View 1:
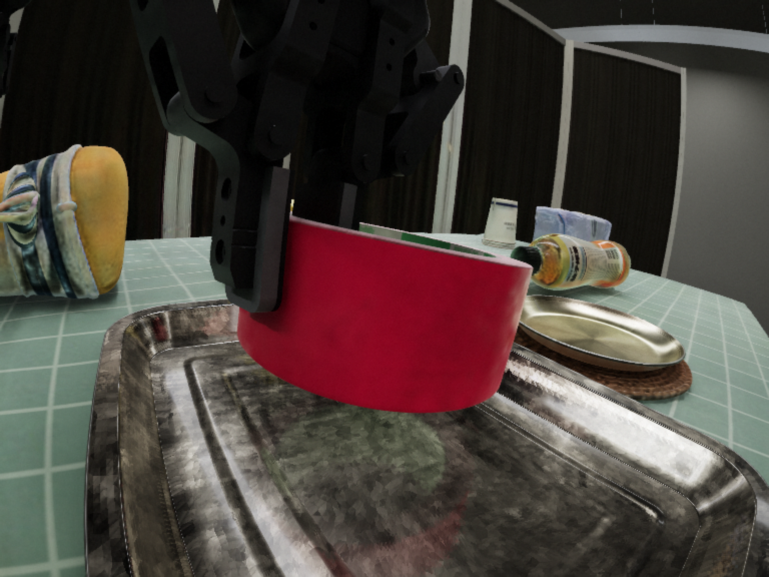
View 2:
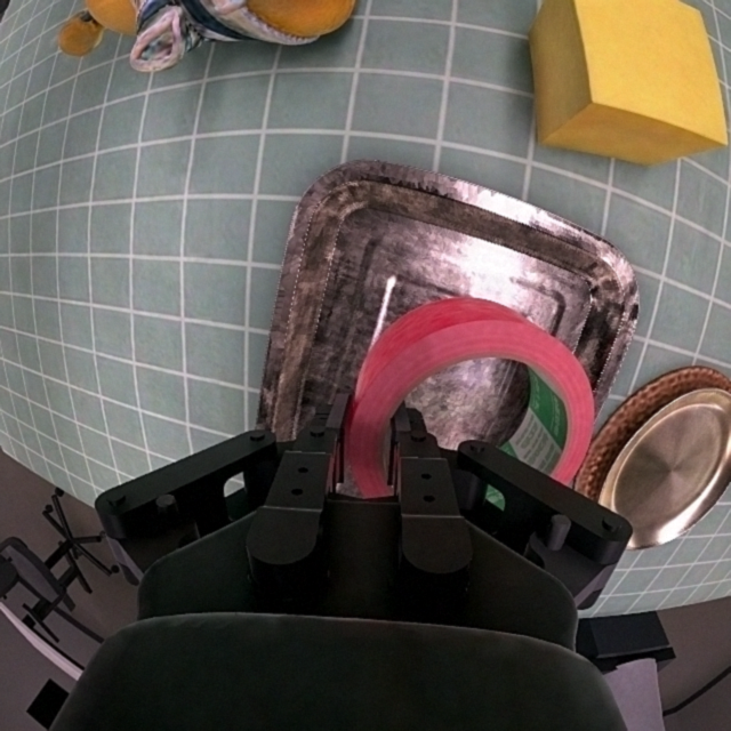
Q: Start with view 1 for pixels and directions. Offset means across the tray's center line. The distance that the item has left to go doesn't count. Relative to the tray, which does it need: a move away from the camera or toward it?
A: toward

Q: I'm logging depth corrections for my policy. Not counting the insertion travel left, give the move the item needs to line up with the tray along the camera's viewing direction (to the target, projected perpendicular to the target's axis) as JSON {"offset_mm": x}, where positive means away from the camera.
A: {"offset_mm": -28}

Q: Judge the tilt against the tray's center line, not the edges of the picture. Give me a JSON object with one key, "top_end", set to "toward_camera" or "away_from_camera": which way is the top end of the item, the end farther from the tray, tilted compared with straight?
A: {"top_end": "away_from_camera"}

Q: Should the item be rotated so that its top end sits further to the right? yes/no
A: no

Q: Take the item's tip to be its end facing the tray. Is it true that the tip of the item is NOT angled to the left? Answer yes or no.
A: no

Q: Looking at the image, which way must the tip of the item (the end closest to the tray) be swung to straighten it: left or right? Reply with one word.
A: right

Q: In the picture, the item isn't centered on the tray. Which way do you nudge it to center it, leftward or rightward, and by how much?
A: Rightward, 8 mm

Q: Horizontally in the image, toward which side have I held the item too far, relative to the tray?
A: The left.
